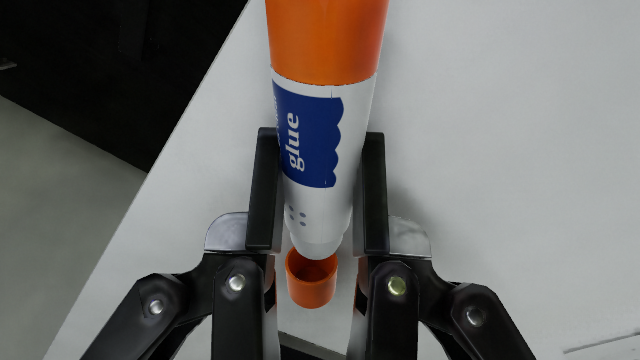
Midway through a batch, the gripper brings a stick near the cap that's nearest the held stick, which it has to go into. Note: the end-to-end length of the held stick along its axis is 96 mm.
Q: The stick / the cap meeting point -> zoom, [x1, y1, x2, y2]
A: [180, 40, 500, 360]
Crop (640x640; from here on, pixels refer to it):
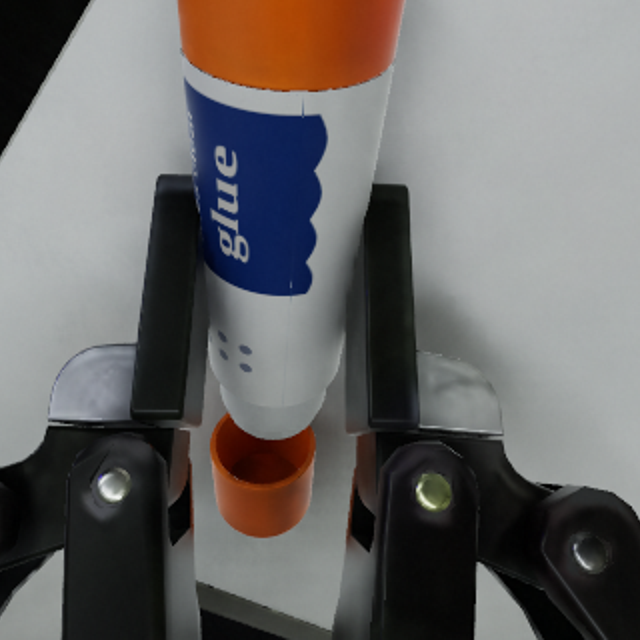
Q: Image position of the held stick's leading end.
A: (272,398)
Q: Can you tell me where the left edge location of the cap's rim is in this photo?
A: (215,441)
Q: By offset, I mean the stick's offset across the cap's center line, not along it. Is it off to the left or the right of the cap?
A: right
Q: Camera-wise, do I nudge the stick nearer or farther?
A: farther
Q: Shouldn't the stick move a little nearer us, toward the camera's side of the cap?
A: No
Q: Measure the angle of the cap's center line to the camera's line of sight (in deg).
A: 36
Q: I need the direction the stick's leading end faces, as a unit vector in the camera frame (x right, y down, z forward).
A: [-0.04, 0.72, 0.69]
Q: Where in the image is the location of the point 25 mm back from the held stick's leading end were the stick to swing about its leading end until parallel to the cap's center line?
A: (273,316)
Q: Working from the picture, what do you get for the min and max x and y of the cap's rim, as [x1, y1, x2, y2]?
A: [215, 403, 310, 484]
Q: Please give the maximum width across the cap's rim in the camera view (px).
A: 95
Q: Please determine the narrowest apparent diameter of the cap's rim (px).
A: 80
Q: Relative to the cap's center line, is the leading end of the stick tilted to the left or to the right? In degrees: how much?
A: 1° left
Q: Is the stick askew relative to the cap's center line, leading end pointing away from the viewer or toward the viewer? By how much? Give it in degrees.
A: 7° away
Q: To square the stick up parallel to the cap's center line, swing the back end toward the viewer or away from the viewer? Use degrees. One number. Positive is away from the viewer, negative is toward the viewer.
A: 7
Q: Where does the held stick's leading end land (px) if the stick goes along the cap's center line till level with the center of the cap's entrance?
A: (272,450)
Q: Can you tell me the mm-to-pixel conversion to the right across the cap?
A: 3.9
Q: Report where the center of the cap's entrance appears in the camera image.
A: (262,441)
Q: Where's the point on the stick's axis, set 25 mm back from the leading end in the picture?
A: (275,326)
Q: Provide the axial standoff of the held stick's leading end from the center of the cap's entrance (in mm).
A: 20.1
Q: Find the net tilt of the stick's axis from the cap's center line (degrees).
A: 7
